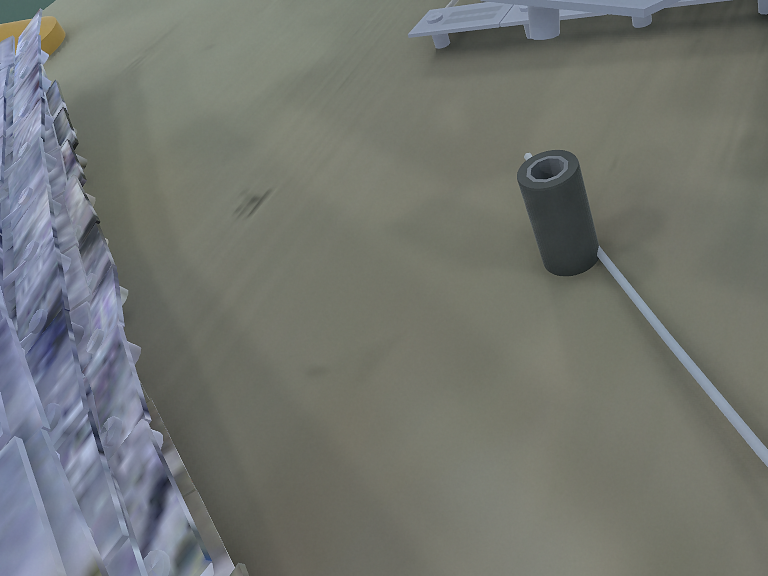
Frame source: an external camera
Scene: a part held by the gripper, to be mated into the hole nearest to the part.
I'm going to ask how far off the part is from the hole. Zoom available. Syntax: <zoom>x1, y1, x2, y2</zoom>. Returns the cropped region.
<zoom>480, 0, 730, 250</zoom>
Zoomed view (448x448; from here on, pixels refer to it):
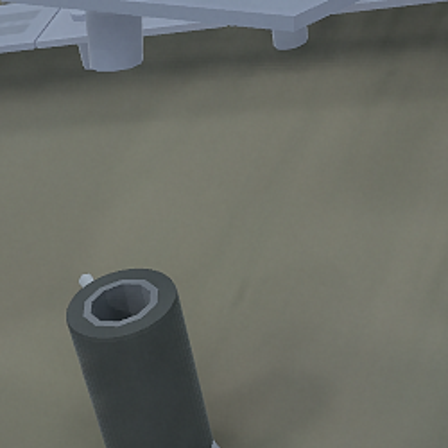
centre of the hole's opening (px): [120, 302]
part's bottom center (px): [116, 63]
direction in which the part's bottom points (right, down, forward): [0.17, 0.83, 0.54]
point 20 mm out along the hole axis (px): [83, 170]
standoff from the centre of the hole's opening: 29.8 mm
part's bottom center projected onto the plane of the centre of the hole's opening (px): [167, 270]
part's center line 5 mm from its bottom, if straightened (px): [106, 23]
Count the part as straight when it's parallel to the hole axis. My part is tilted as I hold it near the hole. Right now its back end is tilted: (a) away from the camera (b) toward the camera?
a
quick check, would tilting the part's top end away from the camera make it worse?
yes
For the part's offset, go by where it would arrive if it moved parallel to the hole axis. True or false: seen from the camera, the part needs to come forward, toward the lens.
True
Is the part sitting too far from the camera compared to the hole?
Yes
